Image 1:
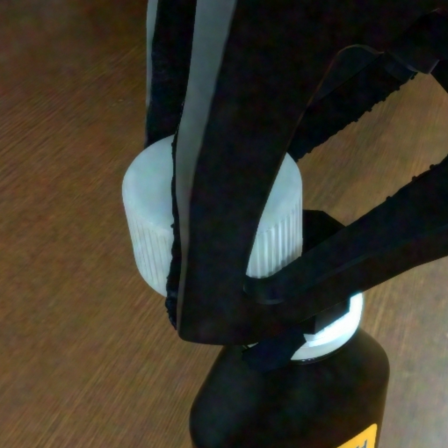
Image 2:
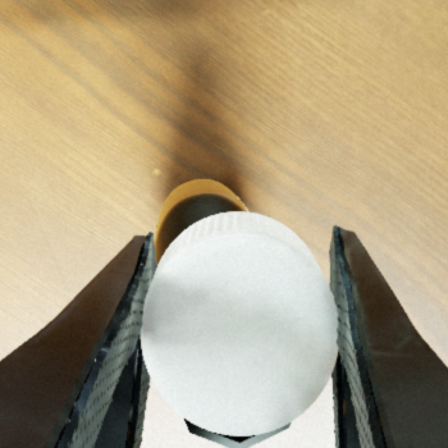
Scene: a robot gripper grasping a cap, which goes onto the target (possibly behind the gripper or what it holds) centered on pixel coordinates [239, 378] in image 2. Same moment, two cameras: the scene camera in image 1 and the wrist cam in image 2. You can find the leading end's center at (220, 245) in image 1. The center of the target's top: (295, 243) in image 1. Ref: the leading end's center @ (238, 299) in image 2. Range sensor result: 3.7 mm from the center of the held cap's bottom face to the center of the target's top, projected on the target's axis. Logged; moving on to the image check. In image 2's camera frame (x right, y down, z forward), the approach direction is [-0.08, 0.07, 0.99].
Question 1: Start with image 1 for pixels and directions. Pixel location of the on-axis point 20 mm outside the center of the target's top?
(296, 156)
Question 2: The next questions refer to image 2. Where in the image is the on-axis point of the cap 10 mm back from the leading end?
(239, 319)
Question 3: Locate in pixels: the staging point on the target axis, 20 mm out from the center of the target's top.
(254, 441)
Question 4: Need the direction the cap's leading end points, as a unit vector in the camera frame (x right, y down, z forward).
[0.01, 0.09, 1.00]
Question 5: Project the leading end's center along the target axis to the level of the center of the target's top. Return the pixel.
(236, 293)
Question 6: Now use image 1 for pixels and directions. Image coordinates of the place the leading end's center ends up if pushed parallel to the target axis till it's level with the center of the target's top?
(221, 260)
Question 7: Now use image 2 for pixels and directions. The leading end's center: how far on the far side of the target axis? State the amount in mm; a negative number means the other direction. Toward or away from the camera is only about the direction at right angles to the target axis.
-14.5
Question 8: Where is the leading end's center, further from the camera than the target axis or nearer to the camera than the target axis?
nearer
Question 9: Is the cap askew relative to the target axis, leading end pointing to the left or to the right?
right
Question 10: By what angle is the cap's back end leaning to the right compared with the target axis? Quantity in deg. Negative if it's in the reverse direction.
-5
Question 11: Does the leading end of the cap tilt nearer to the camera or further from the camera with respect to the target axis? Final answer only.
further
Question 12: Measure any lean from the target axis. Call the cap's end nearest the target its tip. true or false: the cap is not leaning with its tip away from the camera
false
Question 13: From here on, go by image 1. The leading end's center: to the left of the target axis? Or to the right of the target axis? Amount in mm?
14.3 mm left
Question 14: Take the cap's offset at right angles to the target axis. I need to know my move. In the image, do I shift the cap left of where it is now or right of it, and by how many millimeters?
Right of it, 14.3 mm
